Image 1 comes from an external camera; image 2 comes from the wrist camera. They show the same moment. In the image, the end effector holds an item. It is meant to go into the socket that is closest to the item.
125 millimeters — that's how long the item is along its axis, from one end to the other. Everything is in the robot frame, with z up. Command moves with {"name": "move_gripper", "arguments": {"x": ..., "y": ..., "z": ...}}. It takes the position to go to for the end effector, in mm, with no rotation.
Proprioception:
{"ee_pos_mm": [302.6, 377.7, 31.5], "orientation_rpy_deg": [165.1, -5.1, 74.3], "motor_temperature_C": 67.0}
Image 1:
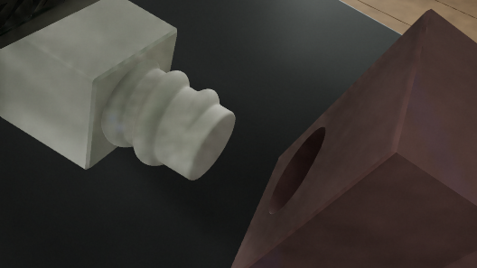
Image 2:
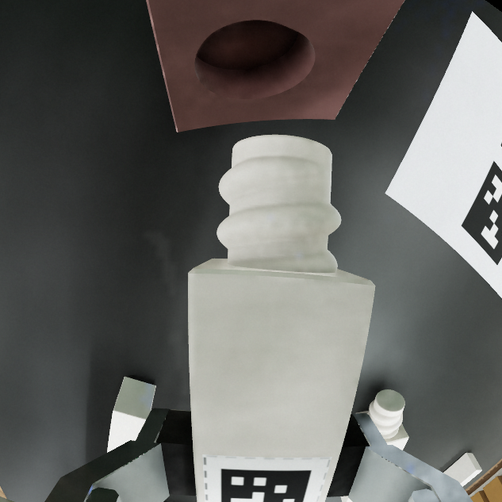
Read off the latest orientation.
[165.1, -5.1, 74.3]
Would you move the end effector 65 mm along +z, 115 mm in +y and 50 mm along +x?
{"name": "move_gripper", "arguments": {"x": 352.6, "y": 492.7, "z": 96.5}}
